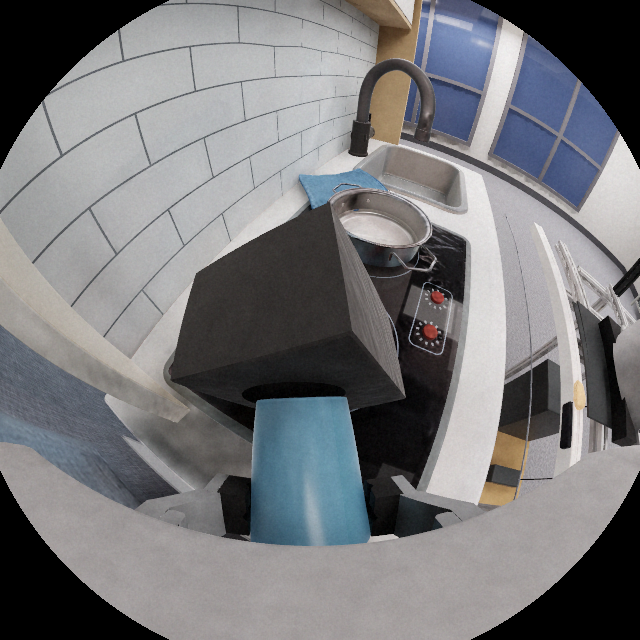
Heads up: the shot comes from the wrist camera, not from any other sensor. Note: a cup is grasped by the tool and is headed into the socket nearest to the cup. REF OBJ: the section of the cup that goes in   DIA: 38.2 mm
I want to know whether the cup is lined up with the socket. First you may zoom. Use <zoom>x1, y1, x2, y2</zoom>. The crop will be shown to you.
<zoom>190, 310, 490, 610</zoom>
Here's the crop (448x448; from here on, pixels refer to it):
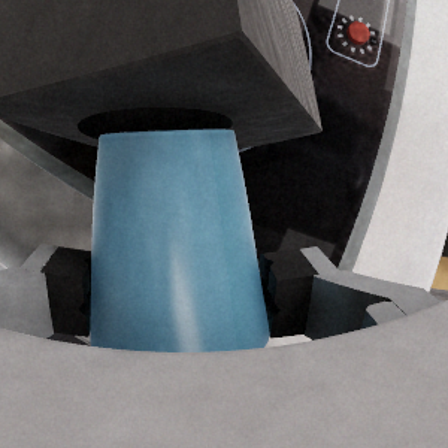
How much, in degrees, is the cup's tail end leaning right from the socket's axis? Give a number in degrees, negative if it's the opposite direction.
0
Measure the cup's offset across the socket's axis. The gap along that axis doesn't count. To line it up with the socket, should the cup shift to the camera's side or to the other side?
the other side
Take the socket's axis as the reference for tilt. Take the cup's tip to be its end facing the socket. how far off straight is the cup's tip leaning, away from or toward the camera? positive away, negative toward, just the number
-10°
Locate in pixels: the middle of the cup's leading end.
(166,134)
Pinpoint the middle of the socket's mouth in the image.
(155,130)
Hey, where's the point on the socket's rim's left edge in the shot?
(79,130)
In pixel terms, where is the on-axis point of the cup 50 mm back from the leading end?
(179,329)
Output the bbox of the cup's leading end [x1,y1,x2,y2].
[98, 128, 234, 138]
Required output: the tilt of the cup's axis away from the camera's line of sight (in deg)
87 deg
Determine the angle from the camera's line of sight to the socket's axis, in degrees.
76 deg
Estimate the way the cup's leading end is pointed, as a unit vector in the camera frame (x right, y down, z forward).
[-0.06, -0.93, 0.37]
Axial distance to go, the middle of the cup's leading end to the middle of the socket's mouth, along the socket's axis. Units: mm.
3.4 mm
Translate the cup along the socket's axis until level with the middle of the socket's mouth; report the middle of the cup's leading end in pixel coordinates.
(166,121)
